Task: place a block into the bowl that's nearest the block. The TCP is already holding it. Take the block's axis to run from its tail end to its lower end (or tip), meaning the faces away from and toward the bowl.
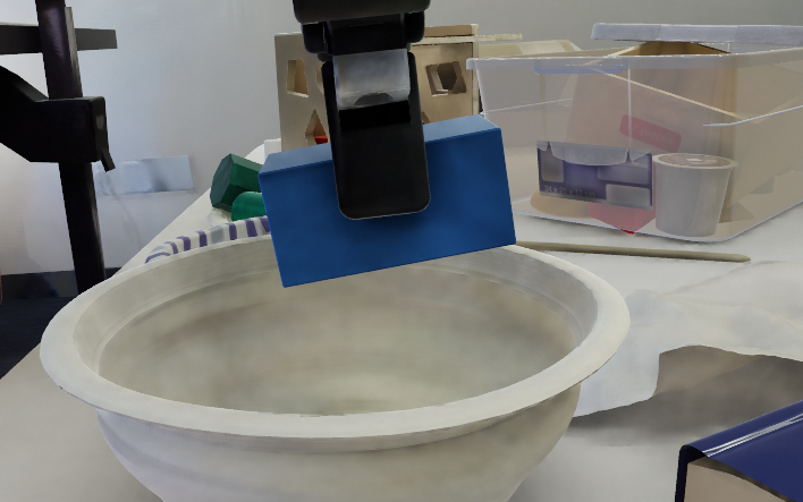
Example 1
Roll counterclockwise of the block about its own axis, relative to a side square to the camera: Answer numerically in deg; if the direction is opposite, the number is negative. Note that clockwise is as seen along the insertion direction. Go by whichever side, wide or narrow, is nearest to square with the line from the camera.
1
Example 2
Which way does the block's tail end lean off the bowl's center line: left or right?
left
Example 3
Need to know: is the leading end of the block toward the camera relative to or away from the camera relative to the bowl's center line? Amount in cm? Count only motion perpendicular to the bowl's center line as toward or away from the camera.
toward, 0.5 cm
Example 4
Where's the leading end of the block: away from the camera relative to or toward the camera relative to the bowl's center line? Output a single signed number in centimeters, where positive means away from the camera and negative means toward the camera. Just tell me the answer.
-0.5
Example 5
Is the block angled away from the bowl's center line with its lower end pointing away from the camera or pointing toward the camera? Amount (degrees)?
away, 2°
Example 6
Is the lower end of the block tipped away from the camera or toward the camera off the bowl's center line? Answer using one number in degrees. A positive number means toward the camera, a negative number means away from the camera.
-2
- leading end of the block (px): [395, 249]
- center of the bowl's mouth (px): [337, 296]
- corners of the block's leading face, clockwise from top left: [289, 254], [493, 215], [517, 244], [282, 288]
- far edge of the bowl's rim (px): [342, 235]
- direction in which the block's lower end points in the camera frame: [0.18, 0.95, 0.27]
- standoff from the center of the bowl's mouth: 1.4 cm
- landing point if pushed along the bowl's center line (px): [397, 299]
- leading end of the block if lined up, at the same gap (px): [335, 248]
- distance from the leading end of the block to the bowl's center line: 1.7 cm
